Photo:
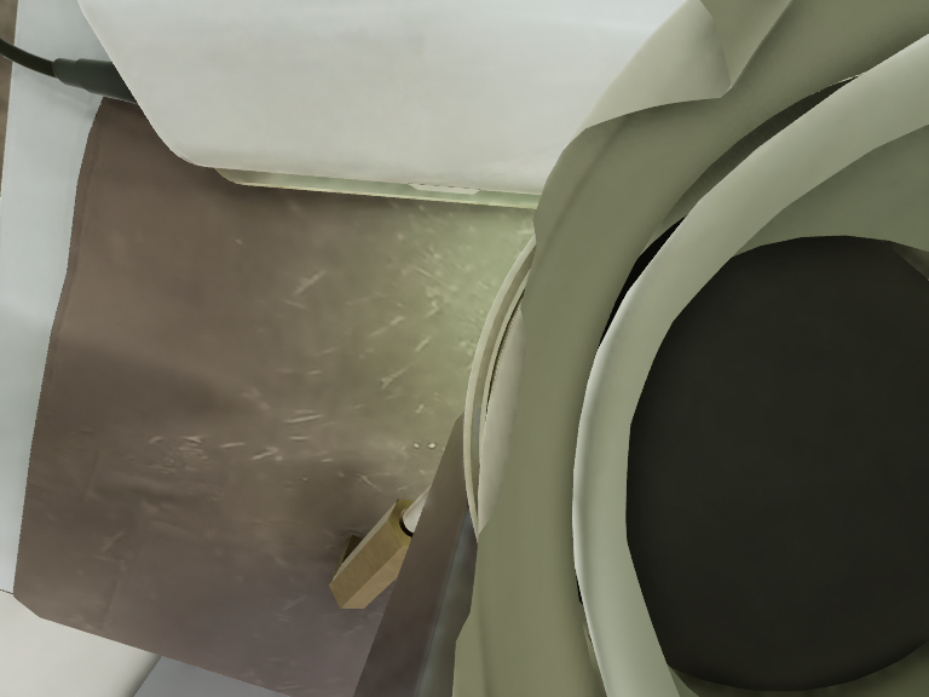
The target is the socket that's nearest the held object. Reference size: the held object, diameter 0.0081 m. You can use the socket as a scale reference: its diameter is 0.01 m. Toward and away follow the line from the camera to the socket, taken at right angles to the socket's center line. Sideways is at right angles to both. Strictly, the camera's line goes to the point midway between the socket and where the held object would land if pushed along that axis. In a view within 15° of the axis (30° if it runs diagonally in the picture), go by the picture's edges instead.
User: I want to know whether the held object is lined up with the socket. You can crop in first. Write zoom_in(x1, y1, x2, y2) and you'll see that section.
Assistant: zoom_in(320, 460, 450, 590)
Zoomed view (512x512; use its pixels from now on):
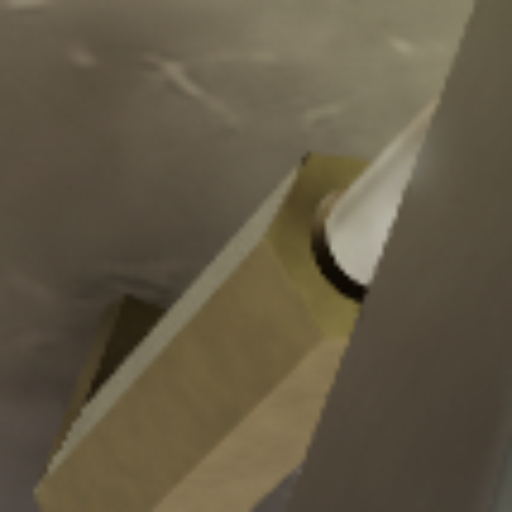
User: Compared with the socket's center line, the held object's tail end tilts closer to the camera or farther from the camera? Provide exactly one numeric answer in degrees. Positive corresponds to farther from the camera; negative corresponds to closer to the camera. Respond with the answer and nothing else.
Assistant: 1
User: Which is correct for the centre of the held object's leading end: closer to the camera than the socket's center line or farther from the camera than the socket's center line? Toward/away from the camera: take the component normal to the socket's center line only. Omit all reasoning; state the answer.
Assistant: closer
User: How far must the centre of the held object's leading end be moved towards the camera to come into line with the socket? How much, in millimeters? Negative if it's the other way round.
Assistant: -5
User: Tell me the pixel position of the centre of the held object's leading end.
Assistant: (369, 243)
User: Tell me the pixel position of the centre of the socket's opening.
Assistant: (367, 245)
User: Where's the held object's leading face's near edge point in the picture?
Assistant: (338, 275)
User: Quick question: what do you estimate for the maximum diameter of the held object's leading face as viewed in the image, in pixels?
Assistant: 107 px
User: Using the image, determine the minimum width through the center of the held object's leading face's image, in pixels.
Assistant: 85 px
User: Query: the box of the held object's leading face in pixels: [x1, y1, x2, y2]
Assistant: [322, 194, 415, 294]
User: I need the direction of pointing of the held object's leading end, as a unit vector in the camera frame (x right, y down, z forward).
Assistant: [-0.53, 0.69, 0.50]
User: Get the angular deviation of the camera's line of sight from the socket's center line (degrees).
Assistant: 38°
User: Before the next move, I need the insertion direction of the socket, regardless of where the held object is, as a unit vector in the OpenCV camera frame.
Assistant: [-0.52, 0.68, 0.52]
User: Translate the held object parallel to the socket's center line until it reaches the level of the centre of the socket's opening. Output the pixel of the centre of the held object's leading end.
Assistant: (332, 281)
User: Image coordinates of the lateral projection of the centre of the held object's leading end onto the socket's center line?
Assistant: (404, 207)
